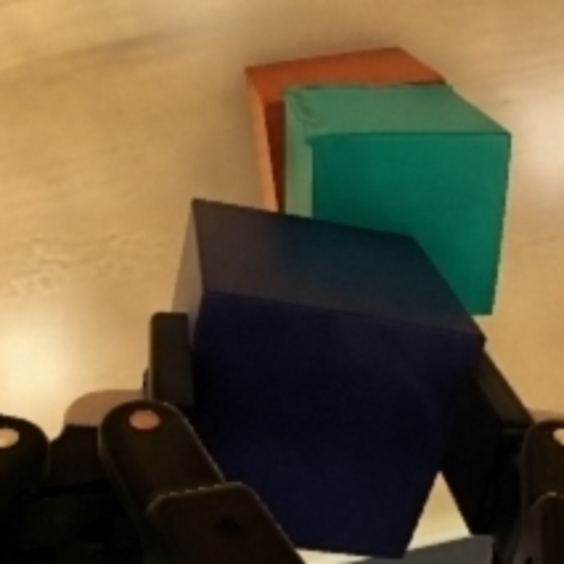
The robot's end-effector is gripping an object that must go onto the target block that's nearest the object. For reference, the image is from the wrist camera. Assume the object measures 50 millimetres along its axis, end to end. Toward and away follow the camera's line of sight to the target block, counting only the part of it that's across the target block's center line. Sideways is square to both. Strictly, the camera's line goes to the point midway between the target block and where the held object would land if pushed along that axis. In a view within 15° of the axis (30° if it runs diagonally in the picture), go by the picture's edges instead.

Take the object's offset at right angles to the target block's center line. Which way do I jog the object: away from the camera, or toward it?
toward
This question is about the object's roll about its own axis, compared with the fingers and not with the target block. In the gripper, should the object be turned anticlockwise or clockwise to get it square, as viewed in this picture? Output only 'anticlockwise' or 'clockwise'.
anticlockwise
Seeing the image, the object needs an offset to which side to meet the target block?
The right
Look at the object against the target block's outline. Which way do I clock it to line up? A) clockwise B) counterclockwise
B
